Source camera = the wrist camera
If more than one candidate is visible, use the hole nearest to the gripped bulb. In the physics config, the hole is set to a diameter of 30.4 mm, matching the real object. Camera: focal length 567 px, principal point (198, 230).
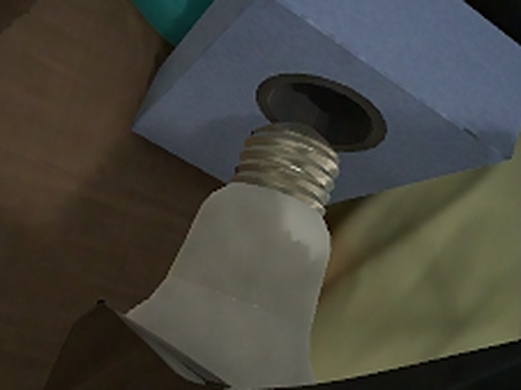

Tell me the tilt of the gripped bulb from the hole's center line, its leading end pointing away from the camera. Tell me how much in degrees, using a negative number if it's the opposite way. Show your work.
If it were straight, the gripped bulb would be seen about 63° from end-on
It's seen about 69° from end-on
Its back end leans 69 - 63 = 6° away from the camera, so its leading end points towards the camera
So: -6
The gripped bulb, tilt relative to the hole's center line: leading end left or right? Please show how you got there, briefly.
Leading end at (301, 129)
50 mm back along its center line: (236, 307)
If it were straight, that would be at (230, 302)
The difference has a component of 6.5 px right
At about 4.05 px/mm, that's 6.5 / 4.05 = 1.6 mm
Its back end leans asin(1.6 / 50) = 2° that way, so its leading end points left
So: left
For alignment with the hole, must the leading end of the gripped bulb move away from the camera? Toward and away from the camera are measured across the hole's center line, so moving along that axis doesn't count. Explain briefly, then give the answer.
Leading end at (301, 129), hole at (318, 115)
Gap along the axis ≈ 9.7 mm
Pushed straight in, it lands at (314, 98)
Its miss has a component of 14.6 px towards the camera
Scale that way ≈ 1.86 px/mm
Offset = 14.6 / 1.86 = 7.8 mm
So: yes
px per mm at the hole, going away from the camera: 1.8
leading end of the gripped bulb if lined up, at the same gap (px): (307, 145)
